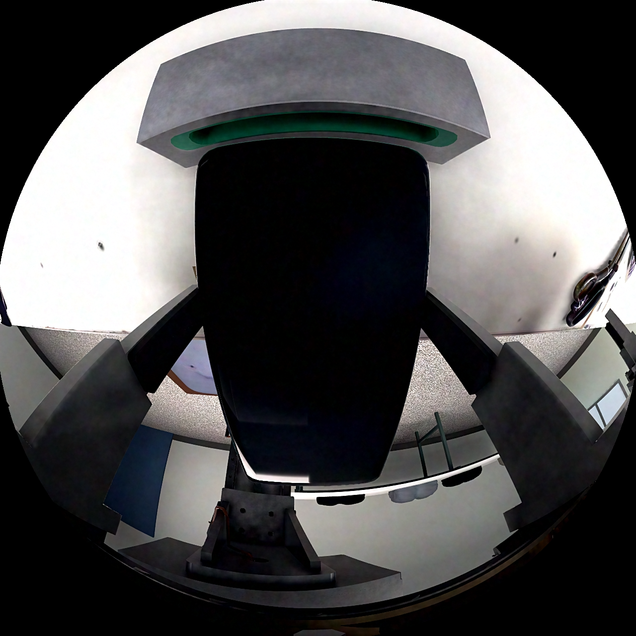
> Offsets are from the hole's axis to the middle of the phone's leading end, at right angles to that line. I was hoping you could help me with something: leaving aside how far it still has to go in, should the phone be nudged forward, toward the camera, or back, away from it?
forward
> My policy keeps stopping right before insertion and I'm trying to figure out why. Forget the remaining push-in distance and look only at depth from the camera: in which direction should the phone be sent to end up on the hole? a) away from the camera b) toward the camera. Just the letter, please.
b
